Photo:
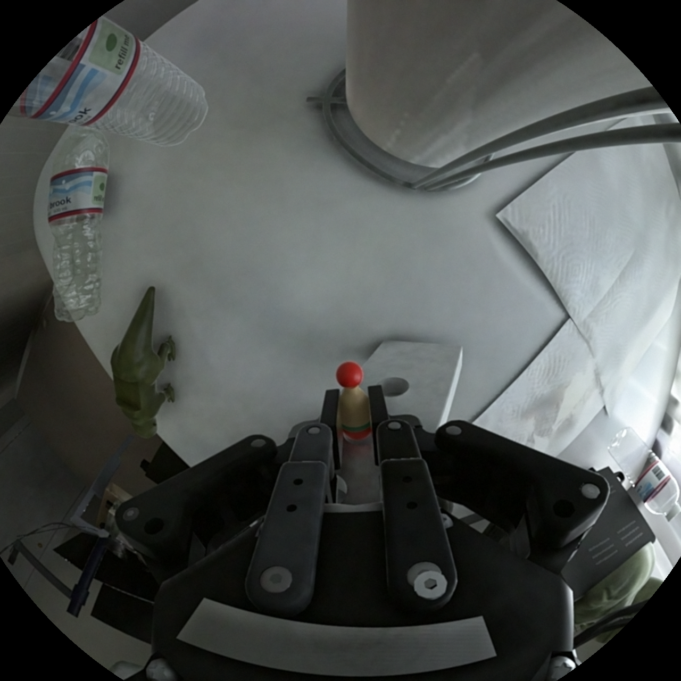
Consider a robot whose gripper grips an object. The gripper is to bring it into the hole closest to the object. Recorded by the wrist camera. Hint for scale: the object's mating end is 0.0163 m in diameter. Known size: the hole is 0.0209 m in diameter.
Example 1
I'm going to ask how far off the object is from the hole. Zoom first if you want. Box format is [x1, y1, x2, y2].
[250, 340, 410, 500]
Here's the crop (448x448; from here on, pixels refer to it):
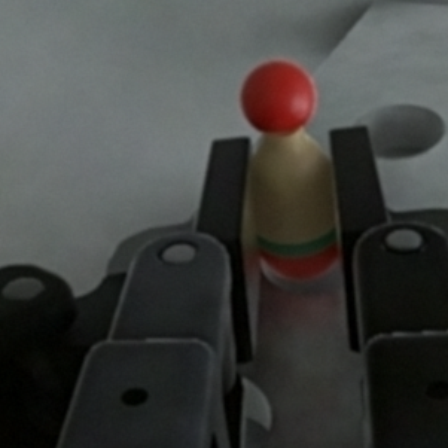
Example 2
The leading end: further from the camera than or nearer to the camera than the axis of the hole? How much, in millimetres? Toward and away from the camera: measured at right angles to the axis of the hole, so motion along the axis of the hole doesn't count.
Nearer, 2 mm
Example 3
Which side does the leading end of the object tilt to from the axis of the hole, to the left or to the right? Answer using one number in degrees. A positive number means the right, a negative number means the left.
-0.5
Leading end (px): (303, 258)
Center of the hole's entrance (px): (318, 252)
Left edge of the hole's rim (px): (260, 262)
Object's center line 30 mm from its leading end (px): (281, 120)
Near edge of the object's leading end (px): (307, 284)
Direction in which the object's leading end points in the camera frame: [0.15, 0.90, 0.41]
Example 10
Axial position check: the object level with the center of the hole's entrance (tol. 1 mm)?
Yes
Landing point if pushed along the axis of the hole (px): (303, 261)
